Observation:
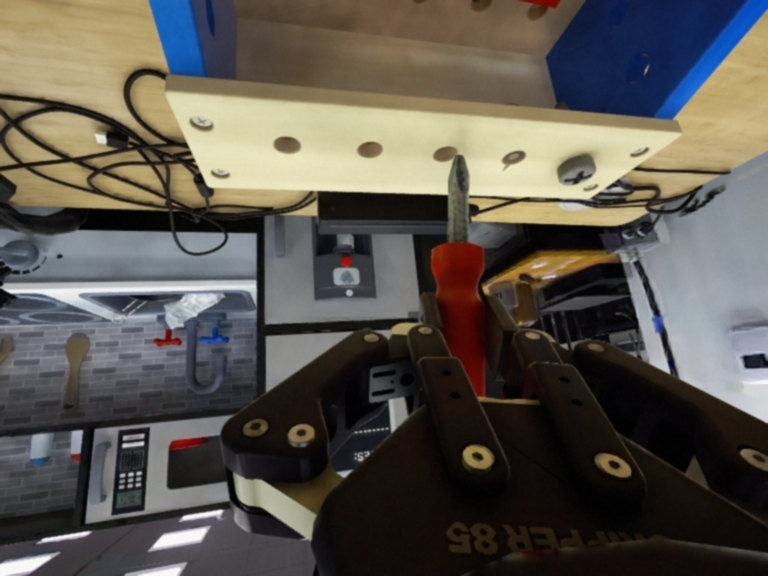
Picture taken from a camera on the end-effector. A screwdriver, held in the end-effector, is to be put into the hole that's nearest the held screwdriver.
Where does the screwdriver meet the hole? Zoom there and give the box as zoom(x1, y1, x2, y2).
zoom(410, 120, 510, 220)
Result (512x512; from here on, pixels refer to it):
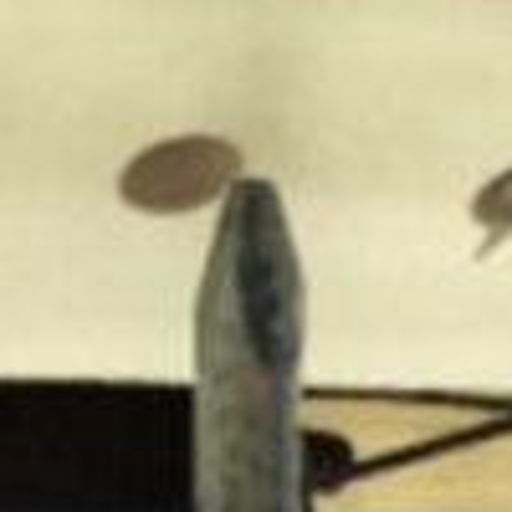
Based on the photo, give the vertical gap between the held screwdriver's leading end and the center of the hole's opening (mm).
4
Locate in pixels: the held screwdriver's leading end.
[251, 187]
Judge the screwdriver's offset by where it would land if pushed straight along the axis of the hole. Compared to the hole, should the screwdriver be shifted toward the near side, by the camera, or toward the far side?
Toward the far side, 2 mm.
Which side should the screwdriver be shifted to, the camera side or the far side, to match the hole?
The far side, 2 mm.
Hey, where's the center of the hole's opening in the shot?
[181, 176]
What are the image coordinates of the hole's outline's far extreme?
[187, 209]
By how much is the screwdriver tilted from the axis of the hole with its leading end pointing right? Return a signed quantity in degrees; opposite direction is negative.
+9
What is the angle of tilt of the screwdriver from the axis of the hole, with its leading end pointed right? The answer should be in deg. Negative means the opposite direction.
+9
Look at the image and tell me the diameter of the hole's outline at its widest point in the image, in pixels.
121
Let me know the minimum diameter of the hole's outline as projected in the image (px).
68
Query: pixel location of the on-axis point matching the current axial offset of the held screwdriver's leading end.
[186, 211]
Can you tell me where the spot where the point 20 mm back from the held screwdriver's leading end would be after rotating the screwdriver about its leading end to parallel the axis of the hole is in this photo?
[280, 364]
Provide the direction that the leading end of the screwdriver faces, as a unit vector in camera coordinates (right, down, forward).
[0.07, -0.97, 0.25]
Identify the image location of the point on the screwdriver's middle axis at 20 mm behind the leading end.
[249, 366]
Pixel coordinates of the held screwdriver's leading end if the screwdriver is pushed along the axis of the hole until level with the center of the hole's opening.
[246, 152]
